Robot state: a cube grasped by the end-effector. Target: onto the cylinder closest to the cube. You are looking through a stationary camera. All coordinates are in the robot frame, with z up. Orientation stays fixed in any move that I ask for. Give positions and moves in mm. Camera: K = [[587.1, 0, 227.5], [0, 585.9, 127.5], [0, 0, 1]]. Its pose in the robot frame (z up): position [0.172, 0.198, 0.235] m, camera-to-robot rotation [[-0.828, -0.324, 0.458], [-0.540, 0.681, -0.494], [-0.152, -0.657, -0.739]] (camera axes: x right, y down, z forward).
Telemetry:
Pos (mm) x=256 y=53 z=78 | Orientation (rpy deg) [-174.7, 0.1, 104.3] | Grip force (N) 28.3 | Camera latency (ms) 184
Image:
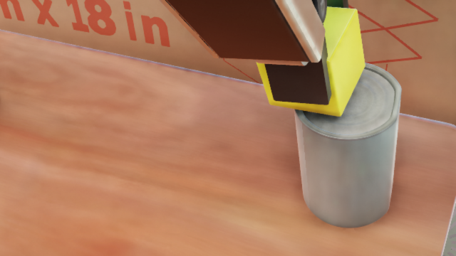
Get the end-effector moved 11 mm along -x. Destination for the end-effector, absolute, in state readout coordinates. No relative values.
x=245 y=53 z=78

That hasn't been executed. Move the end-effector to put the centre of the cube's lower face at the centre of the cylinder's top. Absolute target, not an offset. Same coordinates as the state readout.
x=244 y=50 z=73
